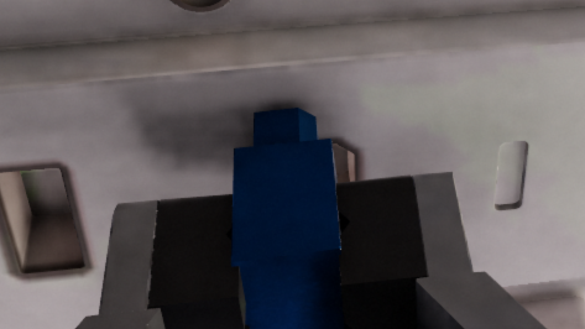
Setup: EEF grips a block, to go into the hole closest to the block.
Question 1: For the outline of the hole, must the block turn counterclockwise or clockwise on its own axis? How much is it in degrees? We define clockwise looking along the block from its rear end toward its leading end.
3 degrees clockwise

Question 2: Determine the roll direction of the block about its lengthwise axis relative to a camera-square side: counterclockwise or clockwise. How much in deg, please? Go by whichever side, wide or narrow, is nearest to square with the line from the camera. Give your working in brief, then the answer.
Across its leading end, its midline runs from (261, 157) to (320, 149)
Square to the camera, that would run from (260, 155) to (320, 151)
So it's rolled about 5° counterclockwise
Answer: 5 degrees counterclockwise

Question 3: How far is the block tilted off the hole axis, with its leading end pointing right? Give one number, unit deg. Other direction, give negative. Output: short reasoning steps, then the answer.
Leading end at (291, 153)
20 mm back along its center line: (295, 273)
If it were straight, that would be at (298, 273)
The difference has a component of 2.8 px left
At about 8.49 px/mm, that's 2.8 / 8.49 = 0.3 mm
Its rear end leans asin(0.3 / 20) = 1° that way, so its leading end points right
Answer: 1

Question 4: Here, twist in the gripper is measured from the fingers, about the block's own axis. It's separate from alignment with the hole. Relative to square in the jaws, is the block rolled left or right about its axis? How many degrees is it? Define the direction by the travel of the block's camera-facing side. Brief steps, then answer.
Across its leading end, its midline runs from (261, 157) to (320, 149)
Square in the fingers, that would run from (261, 156) to (320, 150)
So it's rolled about 2° left
Answer: 2 degrees left

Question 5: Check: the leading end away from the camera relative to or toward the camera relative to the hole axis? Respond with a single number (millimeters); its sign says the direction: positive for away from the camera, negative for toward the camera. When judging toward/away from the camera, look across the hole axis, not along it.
-10.5

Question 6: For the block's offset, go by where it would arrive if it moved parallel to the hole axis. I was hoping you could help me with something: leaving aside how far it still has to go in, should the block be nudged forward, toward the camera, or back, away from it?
back

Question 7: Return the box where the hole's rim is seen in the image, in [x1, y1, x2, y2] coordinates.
[271, 145, 356, 244]

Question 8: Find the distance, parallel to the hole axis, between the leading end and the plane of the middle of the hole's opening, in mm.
1.5 mm

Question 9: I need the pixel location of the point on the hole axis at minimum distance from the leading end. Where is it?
(316, 204)

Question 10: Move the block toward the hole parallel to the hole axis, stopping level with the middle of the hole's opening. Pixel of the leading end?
(290, 145)
